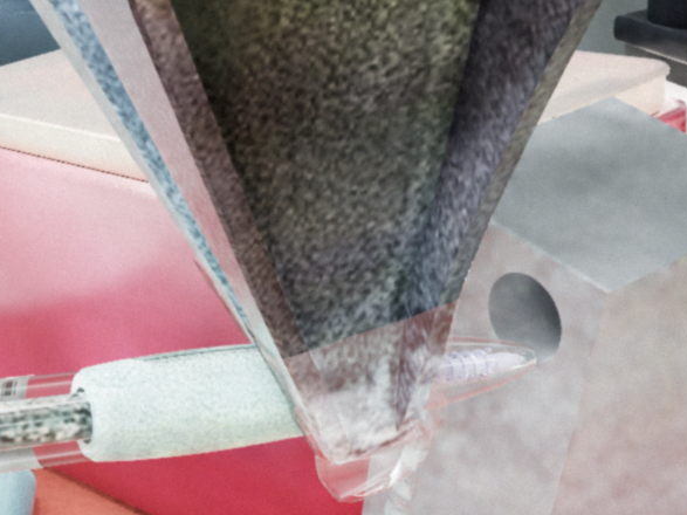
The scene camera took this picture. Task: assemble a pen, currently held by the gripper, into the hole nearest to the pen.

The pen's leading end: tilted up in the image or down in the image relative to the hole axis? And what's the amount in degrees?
16° down
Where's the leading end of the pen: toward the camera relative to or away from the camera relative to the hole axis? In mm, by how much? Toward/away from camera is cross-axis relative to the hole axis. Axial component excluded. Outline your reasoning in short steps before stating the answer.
Leading end at (531, 358), hole at (524, 318)
Gap along the axis ≈ 6.9 mm
Pushed straight in, it lands at (569, 338)
Its miss has a component of 31.1 px toward the camera
Scale that way ≈ 5.68 px/mm
Offset = 31.1 / 5.68 = 5.5 mm
Answer: 5.5 mm toward
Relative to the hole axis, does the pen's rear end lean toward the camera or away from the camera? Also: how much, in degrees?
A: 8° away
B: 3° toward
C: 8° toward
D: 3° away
A
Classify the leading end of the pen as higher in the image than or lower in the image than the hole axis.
lower
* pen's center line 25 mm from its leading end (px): (345, 382)
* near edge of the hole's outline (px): (554, 302)
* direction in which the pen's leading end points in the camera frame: [0.91, -0.13, 0.40]
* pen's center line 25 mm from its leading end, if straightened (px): (380, 434)
